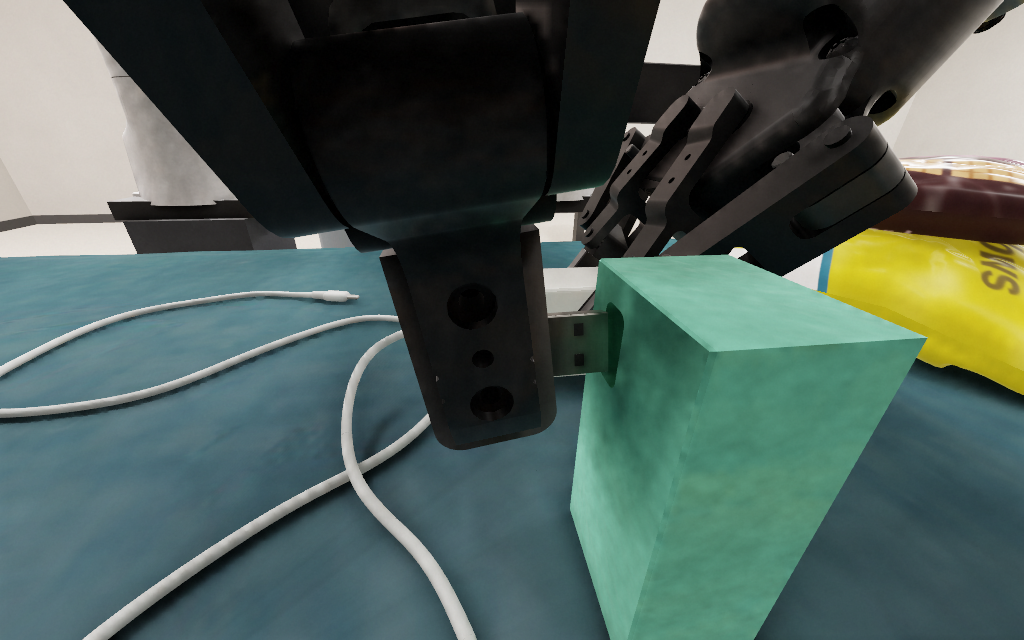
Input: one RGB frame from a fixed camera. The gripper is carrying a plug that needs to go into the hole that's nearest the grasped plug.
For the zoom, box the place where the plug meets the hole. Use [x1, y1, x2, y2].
[520, 270, 670, 420]
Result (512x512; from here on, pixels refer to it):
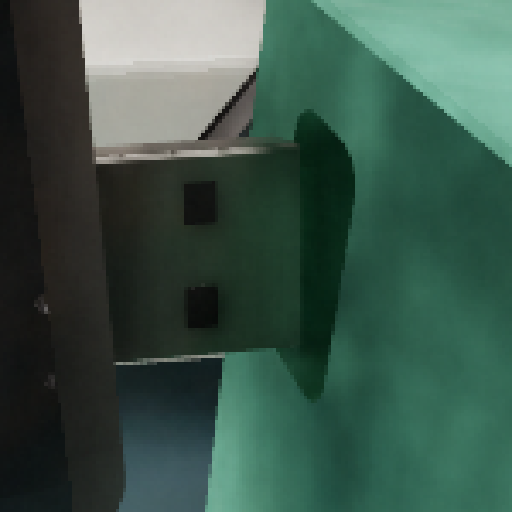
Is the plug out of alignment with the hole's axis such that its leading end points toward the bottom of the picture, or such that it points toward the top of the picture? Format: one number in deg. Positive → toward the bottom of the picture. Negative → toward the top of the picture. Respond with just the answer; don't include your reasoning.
-1.1
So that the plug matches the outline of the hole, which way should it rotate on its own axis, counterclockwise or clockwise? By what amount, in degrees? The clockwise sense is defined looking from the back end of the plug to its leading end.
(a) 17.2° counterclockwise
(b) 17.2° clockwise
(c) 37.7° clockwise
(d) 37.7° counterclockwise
b
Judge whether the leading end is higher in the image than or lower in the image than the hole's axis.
higher
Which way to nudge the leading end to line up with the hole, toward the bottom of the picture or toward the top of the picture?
down
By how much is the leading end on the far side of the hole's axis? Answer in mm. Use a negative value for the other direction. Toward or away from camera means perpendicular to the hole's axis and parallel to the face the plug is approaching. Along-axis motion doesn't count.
+3
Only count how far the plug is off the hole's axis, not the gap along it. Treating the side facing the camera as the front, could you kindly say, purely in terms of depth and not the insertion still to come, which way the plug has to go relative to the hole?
Toward the front
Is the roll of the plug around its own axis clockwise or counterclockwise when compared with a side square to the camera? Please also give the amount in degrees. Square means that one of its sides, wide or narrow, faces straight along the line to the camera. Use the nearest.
13.4° clockwise
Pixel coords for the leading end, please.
[285, 239]
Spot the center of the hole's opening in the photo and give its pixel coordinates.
[309, 257]
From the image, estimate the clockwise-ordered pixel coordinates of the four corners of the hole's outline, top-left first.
[299, 96], [360, 159], [318, 419], [267, 336]
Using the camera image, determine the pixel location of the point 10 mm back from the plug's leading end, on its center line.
[120, 252]
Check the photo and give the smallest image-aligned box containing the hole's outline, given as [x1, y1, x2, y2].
[267, 96, 360, 419]
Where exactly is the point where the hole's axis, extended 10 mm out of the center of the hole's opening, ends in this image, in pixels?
[137, 267]
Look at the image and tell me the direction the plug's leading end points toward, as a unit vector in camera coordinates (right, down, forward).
[0.99, -0.07, 0.14]
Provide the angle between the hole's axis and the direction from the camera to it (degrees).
67.9
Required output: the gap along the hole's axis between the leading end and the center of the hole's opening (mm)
0
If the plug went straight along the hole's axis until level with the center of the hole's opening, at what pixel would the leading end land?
[290, 239]
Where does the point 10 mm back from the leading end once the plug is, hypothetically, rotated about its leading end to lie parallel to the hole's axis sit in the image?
[120, 249]
